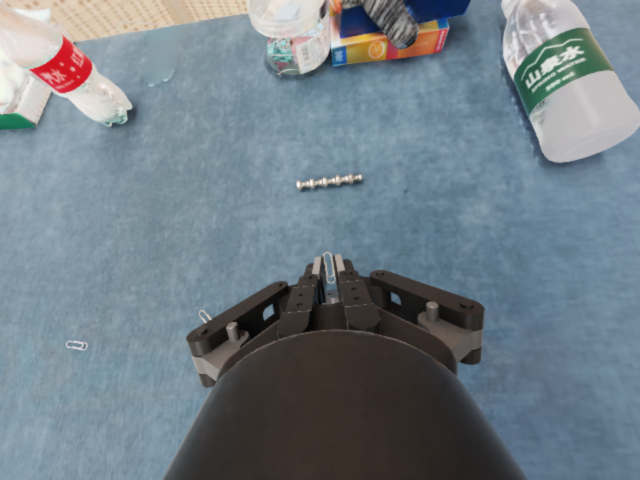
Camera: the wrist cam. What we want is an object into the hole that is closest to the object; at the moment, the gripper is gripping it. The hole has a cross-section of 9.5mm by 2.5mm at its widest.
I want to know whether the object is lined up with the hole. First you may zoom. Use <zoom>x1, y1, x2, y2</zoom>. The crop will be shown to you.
<zoom>280, 230, 380, 330</zoom>
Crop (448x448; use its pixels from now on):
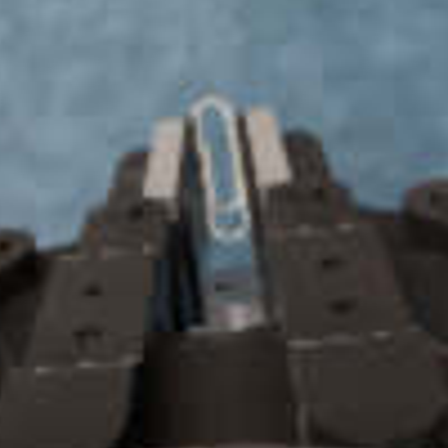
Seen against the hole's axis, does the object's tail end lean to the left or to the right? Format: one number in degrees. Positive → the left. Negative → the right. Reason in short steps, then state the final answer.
Leading end at (231, 239)
20 mm back along its center line: (218, 141)
If it were straight, that would be at (214, 138)
The difference has a component of 3.8 px to the right
At about 5.44 px/mm, that's 3.8 / 5.44 = 0.7 mm
Its tail end leans asin(0.7 / 20) = 2° that way, so its leading end points to the left
Answer: -2
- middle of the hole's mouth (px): (239, 284)
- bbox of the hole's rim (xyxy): [213, 278, 264, 291]
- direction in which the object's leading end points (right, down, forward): [0.13, 0.95, 0.28]
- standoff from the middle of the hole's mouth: 8.1 mm
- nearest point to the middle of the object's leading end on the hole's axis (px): (232, 244)
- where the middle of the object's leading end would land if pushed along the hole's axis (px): (238, 279)
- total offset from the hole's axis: 2.3 mm
